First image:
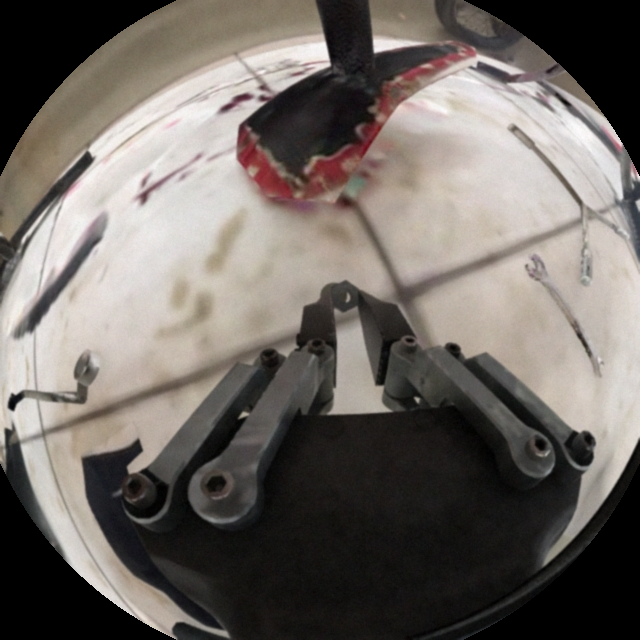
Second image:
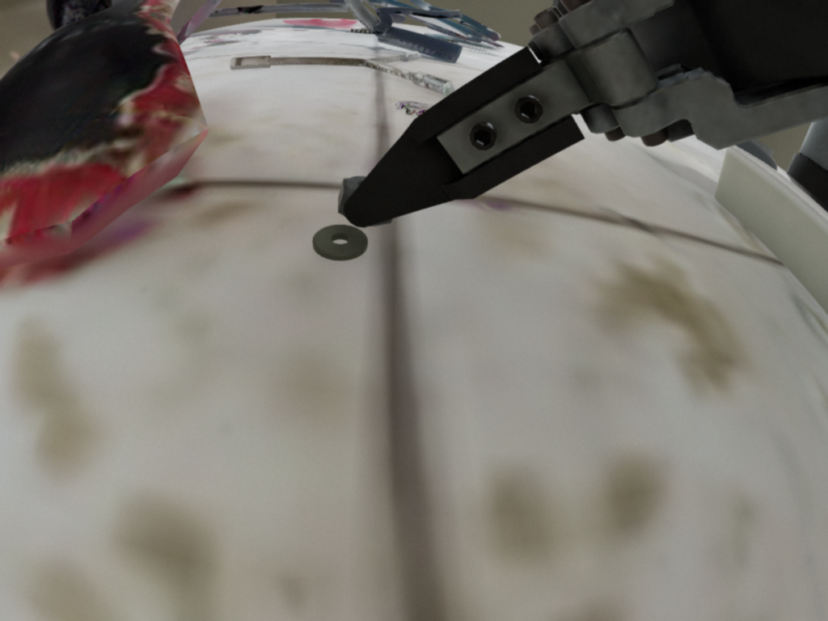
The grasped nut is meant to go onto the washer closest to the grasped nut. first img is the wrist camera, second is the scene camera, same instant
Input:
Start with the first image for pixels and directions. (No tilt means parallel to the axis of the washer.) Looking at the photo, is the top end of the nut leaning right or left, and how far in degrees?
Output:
Right, 3.6°
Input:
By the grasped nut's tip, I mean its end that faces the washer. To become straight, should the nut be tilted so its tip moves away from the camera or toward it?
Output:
It should be tilted so its tip moves toward the camera.
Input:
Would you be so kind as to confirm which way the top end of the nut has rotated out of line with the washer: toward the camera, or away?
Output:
Toward
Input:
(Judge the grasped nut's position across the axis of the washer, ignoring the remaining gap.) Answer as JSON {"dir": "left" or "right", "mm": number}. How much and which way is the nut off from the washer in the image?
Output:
{"dir": "right", "mm": 6}
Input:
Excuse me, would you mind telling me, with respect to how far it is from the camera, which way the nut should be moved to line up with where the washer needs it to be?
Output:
Farther from the camera
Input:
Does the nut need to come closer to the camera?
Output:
No.
